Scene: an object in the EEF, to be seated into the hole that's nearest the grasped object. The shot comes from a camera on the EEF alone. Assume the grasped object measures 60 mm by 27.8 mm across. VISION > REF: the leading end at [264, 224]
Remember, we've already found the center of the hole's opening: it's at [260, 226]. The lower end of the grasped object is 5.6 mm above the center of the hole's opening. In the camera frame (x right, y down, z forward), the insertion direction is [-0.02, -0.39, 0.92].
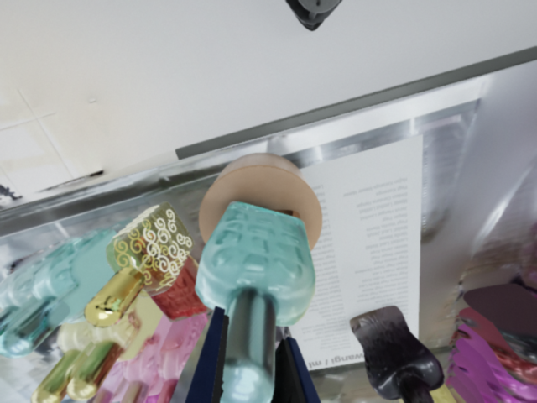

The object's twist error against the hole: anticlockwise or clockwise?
The twist error is clockwise.
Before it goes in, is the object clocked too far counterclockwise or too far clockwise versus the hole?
clockwise
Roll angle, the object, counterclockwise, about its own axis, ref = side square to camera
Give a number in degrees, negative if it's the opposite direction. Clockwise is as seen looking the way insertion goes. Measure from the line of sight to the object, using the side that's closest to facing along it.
-7.7
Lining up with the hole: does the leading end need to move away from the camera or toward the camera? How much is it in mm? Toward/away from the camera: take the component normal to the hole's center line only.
away, 5.1 mm
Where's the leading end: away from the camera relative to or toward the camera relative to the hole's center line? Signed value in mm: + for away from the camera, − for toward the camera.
-5.1
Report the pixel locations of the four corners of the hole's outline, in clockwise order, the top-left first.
[221, 207], [301, 210], [297, 243], [223, 241]
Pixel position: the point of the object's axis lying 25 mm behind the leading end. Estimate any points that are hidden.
[261, 241]
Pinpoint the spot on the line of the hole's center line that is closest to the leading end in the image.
[260, 229]
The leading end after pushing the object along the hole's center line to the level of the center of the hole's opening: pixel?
[264, 220]
